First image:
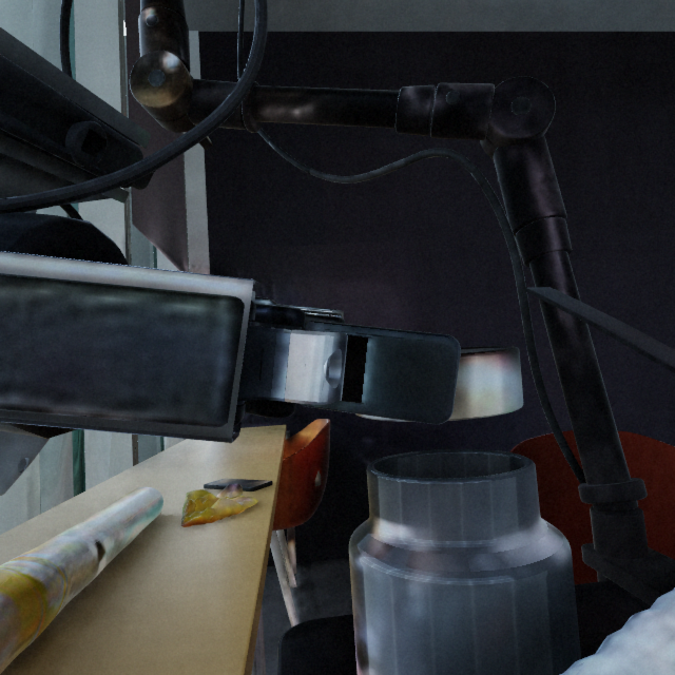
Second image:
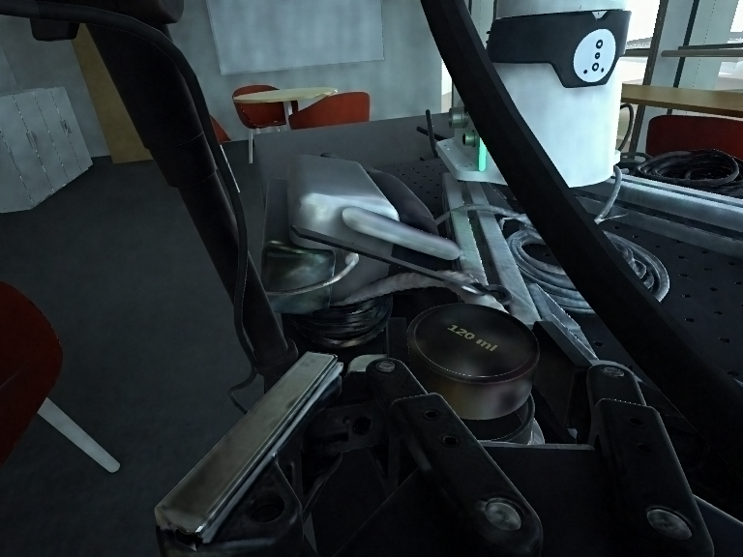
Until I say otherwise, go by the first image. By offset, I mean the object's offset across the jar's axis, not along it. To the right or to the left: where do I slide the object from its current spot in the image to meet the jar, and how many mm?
To the right, 2 mm

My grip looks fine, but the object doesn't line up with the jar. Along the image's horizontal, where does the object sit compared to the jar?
To the left of it.

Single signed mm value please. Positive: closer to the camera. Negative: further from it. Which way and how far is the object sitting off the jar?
-4

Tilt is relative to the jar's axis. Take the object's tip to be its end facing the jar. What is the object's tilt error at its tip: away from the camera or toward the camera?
The tip is off by 5° away from the camera.

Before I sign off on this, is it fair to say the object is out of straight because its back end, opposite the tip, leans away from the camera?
No

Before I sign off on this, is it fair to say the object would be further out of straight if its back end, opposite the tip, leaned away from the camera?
No
